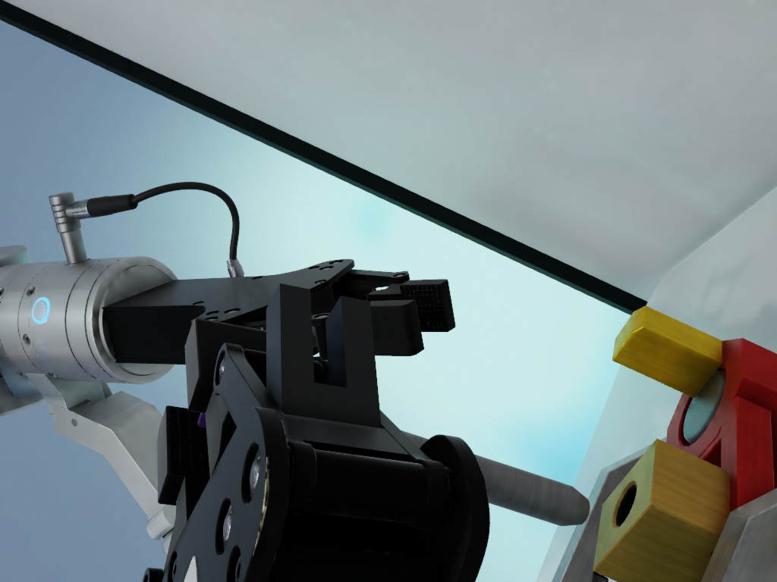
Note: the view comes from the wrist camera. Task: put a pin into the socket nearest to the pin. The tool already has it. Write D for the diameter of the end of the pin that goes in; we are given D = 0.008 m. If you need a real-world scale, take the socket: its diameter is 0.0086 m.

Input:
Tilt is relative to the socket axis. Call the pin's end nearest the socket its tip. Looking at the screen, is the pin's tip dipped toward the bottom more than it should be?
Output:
No
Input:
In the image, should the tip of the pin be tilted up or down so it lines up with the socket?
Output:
down
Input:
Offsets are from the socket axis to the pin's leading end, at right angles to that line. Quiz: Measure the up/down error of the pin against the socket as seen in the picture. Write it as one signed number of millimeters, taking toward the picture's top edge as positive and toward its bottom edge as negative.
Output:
-4.7 mm
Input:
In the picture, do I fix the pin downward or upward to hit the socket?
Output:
Fix it upward in the picture.
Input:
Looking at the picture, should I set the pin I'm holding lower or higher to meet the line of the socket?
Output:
higher
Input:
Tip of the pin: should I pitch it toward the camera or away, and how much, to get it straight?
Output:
Toward, 9°
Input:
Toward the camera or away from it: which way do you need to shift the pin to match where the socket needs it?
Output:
Away
